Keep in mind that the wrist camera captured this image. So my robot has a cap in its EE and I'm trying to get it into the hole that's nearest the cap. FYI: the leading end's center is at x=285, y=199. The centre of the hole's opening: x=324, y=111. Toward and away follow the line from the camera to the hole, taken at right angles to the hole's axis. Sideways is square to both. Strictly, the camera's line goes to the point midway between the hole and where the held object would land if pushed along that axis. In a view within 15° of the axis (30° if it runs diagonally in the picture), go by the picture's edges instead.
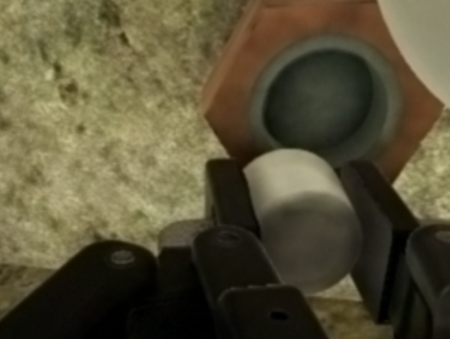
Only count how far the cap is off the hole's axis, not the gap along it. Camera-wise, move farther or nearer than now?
Nearer
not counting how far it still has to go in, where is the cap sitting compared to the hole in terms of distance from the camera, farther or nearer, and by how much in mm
farther, 12.4 mm
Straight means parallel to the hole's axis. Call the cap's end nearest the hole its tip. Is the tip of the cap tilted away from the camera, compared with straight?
No
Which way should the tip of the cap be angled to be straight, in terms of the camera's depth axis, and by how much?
Away from the camera, 4°
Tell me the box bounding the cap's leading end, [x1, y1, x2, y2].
[229, 148, 340, 248]
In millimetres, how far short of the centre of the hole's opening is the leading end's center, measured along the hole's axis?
9.0 mm
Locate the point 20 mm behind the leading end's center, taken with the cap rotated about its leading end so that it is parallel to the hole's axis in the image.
x=297, y=234
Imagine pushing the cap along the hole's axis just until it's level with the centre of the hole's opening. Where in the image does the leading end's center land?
x=280, y=186
